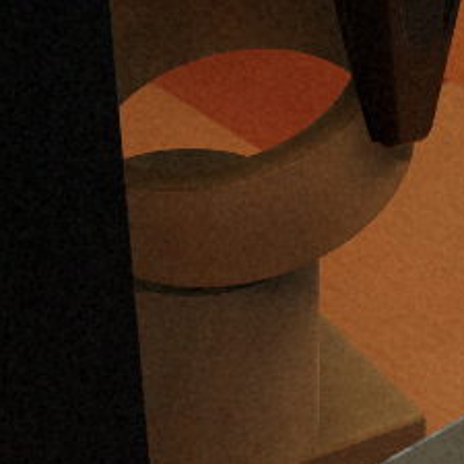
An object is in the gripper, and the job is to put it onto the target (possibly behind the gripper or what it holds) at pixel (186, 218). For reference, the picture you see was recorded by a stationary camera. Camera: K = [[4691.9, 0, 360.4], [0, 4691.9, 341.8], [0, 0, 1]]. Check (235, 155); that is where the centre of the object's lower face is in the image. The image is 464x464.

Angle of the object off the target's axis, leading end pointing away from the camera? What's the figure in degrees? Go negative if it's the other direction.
11
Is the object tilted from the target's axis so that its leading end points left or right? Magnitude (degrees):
right, 11°
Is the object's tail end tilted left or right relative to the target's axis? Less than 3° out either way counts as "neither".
left
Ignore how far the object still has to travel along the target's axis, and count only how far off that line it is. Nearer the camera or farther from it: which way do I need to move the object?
Nearer the camera.
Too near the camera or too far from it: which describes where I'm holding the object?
Too far from it.
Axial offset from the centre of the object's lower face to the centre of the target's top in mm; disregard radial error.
5 mm
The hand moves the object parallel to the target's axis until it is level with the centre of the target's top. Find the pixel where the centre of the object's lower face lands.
(235, 196)
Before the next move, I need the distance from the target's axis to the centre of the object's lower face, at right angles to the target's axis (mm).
7 mm
